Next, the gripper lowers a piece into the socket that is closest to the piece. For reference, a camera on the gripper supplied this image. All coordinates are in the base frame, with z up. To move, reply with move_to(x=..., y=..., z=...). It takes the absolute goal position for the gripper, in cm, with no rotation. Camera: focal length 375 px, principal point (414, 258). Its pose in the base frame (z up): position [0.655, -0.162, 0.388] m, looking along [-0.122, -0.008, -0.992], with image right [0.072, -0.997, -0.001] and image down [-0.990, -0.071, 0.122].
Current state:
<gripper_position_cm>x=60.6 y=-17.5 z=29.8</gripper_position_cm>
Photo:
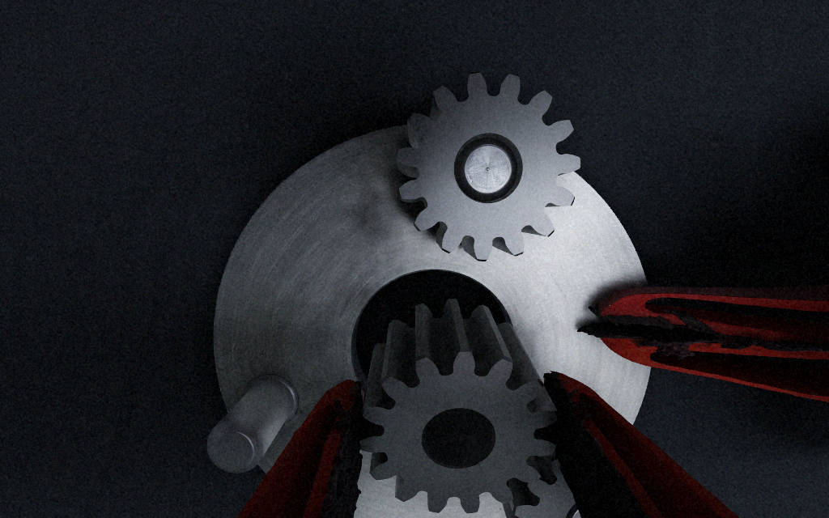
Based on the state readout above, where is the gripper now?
x=60.6 y=-17.5 z=29.8
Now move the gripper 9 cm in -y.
move_to(x=60.6, y=-26.5, z=29.8)
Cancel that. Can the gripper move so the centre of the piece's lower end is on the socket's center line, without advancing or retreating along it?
move_to(x=60.6, y=-17.2, z=29.8)
